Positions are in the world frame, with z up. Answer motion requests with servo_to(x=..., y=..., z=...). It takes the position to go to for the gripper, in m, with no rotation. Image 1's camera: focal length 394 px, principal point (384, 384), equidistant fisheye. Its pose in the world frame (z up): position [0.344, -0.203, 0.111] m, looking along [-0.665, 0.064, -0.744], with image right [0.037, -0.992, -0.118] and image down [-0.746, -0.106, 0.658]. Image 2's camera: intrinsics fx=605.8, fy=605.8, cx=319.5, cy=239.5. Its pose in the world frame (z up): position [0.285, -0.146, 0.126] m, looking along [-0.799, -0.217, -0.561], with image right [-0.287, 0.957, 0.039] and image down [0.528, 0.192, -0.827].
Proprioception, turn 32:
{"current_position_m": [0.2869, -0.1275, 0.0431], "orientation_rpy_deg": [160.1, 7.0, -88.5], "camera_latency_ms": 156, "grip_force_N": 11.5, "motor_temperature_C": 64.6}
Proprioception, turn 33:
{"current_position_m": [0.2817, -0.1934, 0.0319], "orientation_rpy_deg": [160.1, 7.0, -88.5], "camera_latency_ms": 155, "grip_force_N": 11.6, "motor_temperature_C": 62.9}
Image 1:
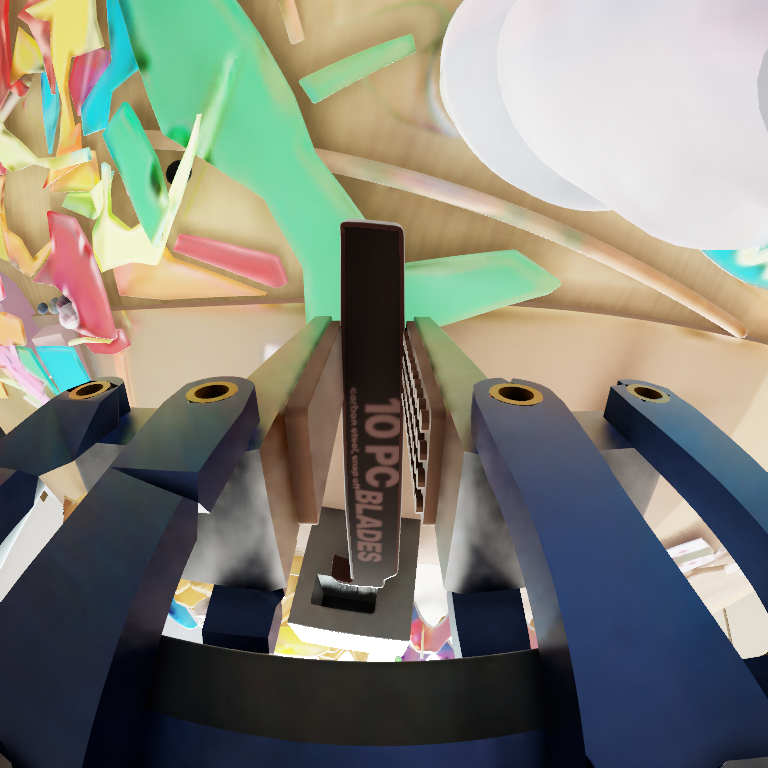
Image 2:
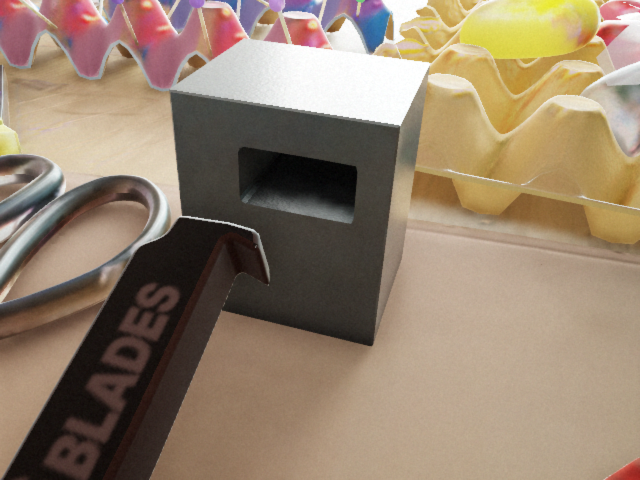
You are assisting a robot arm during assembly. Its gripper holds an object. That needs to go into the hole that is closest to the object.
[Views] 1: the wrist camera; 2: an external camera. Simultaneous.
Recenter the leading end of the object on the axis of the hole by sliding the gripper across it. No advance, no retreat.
servo_to(x=0.2817, y=-0.1838, z=0.0336)

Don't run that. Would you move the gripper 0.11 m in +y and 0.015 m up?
servo_to(x=0.2817, y=-0.0834, z=0.0469)

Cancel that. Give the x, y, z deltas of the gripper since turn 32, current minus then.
[-0.0052, -0.0659, -0.0112]

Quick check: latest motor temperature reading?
62.9 C
